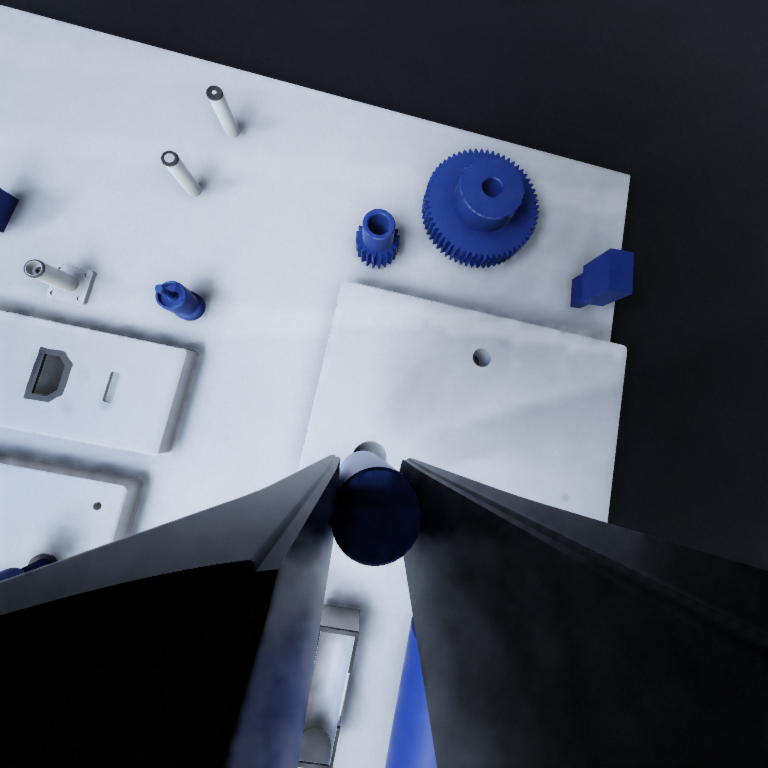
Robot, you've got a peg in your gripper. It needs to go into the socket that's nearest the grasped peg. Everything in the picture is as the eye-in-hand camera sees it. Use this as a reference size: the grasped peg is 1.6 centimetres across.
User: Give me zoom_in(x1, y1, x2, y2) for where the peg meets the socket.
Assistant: zoom_in(240, 440, 460, 660)
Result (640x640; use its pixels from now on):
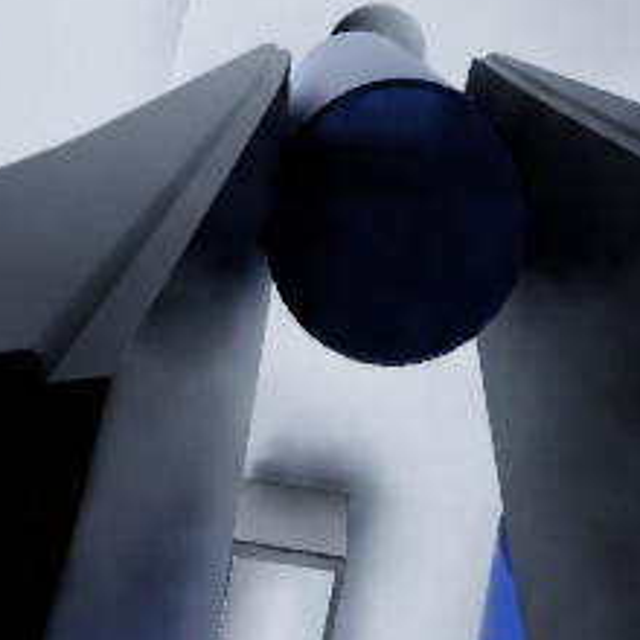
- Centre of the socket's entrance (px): x=378, y=57
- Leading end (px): x=355, y=99
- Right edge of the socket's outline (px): x=431, y=56
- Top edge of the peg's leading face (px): x=355, y=30
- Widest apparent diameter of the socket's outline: 109 px
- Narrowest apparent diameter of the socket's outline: 105 px
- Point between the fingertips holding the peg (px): x=367, y=90
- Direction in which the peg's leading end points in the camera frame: [-0.13, 0.18, 0.97]
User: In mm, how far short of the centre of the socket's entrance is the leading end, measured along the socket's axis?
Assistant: Can't tell exactly from nearly end-on: about 24 to 38 mm. A look from the side would help.
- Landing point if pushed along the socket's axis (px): x=356, y=52
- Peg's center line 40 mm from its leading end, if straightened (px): x=352, y=239
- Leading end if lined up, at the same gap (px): x=385, y=106
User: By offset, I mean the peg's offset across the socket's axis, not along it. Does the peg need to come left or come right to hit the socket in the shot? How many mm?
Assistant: Right, 3.6 mm
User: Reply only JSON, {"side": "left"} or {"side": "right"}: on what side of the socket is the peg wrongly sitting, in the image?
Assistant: {"side": "left"}
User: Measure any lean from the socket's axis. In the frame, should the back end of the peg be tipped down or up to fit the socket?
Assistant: down
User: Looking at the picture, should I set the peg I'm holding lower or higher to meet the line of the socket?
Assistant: lower
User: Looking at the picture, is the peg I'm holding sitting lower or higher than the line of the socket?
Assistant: higher
